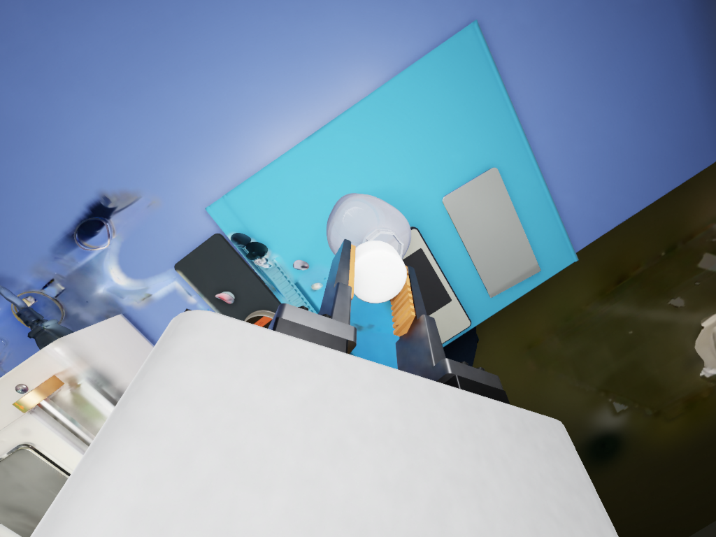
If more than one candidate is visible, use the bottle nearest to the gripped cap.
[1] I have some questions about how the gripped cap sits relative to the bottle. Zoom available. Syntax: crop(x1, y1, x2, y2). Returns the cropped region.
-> crop(300, 220, 420, 340)
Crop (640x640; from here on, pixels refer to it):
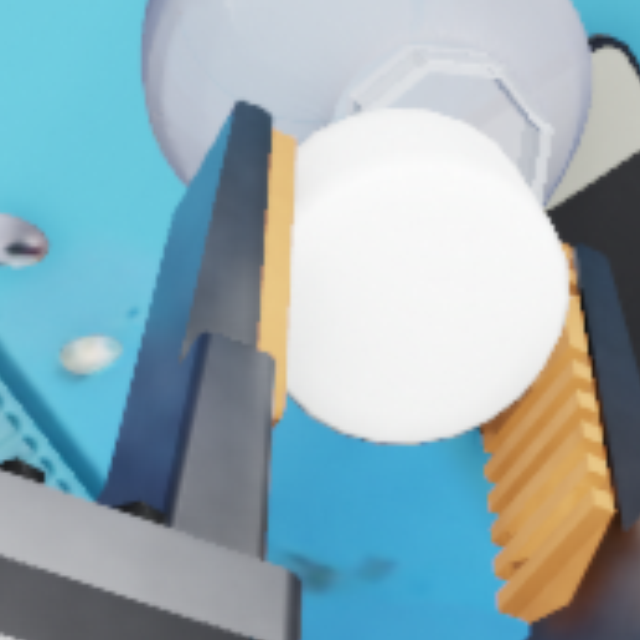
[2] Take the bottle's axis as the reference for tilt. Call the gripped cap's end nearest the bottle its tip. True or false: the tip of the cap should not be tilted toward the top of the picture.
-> True
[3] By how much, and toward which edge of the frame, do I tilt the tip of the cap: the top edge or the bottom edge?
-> 10° toward the bottom edge
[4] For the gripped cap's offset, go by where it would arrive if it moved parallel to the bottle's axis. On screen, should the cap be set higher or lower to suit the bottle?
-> higher
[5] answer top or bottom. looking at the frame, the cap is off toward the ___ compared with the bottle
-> bottom
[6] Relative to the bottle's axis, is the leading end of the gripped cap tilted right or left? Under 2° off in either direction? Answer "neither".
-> neither
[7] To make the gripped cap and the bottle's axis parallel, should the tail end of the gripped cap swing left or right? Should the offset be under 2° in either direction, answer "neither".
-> neither
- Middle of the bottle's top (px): (453, 159)
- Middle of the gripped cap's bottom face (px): (390, 243)
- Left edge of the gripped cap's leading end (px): (244, 247)
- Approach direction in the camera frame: [-0.13, -0.25, 0.96]
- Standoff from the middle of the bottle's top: 25 mm
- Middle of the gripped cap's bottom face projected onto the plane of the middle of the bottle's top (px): (353, 191)
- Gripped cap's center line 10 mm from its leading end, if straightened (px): (408, 269)
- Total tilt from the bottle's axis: 10°
